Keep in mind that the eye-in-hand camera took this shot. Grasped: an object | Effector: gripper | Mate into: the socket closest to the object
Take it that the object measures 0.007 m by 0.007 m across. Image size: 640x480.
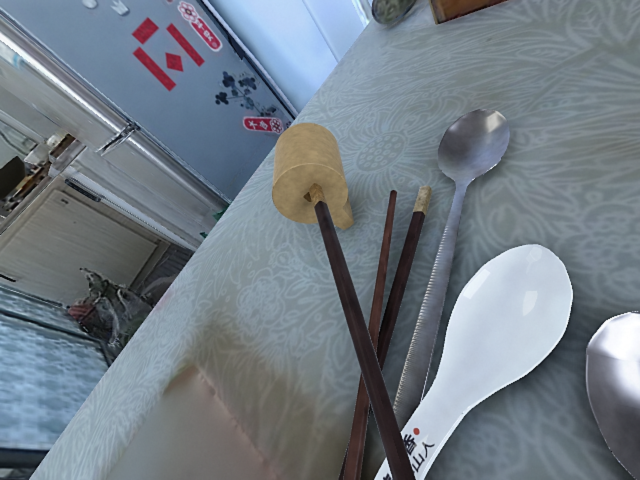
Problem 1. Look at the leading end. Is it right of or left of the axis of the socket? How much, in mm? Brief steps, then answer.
Leading end at (315, 187), socket at (310, 196)
Gap along the axis ≈ 2.5 mm
Pushed straight in, it lands at (314, 185)
Its miss has a component of 5.4 px right
Scale that way ≈ 1.47 px/mm
Offset = 5.4 / 1.47 = 3.7 mm
So: right, 3.7 mm

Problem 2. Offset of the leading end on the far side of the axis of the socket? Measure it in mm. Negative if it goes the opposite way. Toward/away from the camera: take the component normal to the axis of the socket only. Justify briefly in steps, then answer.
Leading end at (315, 187), socket at (310, 196)
Gap along the axis ≈ 2.5 mm
Pushed straight in, it lands at (314, 185)
Its miss has a component of 10.6 px towards the camera
Scale that way ≈ 1.18 px/mm
Offset = 10.6 / 1.18 = 9.0 mm
So: -9.0

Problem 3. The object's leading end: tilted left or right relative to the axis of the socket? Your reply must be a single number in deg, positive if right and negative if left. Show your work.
Leading end at (315, 187)
50 mm back along its center line: (329, 235)
If it were straight, that would be at (320, 243)
The difference has a component of 9.8 px right
At about 1.85 px/mm, that's 9.8 / 1.85 = 5.3 mm
Its back end leans asin(5.3 / 50) = 6° that way, so its leading end points left
So: -6

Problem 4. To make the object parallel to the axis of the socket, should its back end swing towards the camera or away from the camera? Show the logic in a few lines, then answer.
If it were straight, the object would be seen about 37° from end-on
It's seen about 32° from end-on
Its back end leans 37 - 32 = 5° towards the camera, so its leading end points away from the camera
So: away

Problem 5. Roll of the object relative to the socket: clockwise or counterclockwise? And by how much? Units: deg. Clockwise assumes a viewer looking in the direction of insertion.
Unclear from this view: somewhere between 2° counterclockwise and 31° counterclockwise. A closer look or another angle would help.

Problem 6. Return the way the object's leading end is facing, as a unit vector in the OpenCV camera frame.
[-0.17, -0.64, 0.75]
